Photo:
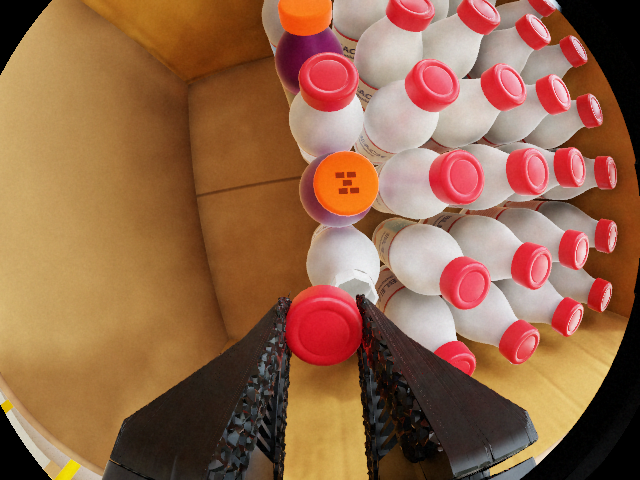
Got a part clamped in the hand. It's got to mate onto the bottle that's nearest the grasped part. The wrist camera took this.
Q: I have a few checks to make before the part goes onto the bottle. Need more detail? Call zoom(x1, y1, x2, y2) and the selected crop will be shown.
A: zoom(250, 220, 460, 430)
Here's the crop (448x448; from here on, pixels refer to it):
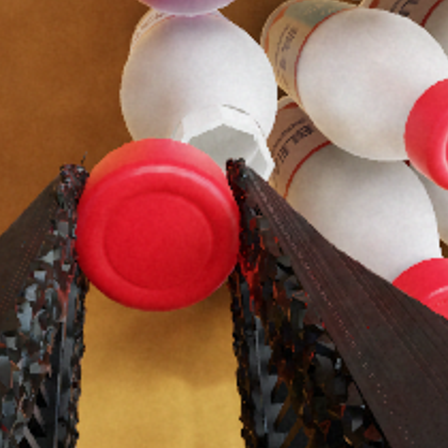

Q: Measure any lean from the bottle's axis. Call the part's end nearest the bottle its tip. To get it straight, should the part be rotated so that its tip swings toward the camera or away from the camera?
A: Toward the camera

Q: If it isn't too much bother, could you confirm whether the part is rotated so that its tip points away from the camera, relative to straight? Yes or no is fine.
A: Yes

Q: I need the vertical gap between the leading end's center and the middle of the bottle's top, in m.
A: 0.0211 m

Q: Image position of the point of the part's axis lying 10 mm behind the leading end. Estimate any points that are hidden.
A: (157, 233)

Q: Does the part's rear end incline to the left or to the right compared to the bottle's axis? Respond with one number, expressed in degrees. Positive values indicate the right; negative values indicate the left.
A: 1

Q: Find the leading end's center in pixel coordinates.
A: (156, 212)

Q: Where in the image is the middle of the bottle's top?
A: (222, 167)

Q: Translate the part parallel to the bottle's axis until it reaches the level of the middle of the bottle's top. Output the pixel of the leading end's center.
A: (156, 169)

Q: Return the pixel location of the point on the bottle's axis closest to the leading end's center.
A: (236, 210)

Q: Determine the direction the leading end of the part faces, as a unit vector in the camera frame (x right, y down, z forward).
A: [0.00, -0.06, 1.00]

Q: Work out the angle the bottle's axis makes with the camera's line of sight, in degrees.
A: 24 deg

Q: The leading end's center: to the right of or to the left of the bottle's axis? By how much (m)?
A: Left, 0.0149 m

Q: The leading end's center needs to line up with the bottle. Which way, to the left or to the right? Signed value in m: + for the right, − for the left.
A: 0.0149
